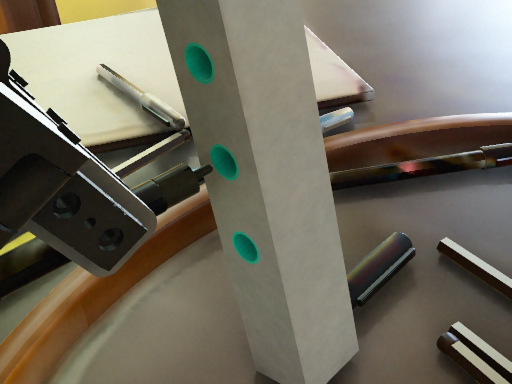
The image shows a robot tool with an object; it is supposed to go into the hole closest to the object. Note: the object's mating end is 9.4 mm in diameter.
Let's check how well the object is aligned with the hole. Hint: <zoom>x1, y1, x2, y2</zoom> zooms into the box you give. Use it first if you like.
<zoom>90, 100, 240, 250</zoom>
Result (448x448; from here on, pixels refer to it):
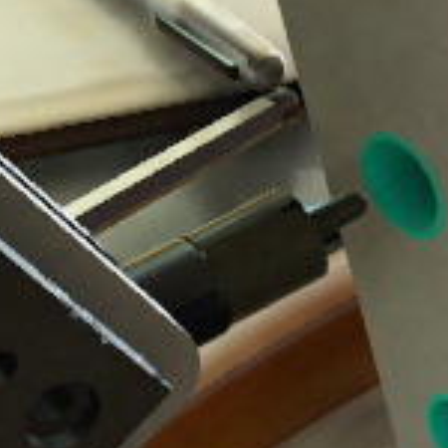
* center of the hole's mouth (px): [400, 186]
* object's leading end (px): [365, 198]
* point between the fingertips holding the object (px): [28, 352]
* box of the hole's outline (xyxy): [364, 139, 437, 232]
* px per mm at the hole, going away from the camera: 5.6
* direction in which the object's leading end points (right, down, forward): [0.81, -0.45, 0.37]
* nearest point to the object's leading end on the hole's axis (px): [357, 213]
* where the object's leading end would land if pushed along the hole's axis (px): [409, 171]

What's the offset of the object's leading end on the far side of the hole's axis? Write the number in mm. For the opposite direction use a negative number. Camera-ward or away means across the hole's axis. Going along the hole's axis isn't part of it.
-2.7

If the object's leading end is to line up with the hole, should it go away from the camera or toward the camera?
away

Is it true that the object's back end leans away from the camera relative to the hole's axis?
yes

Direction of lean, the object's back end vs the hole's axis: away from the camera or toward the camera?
away
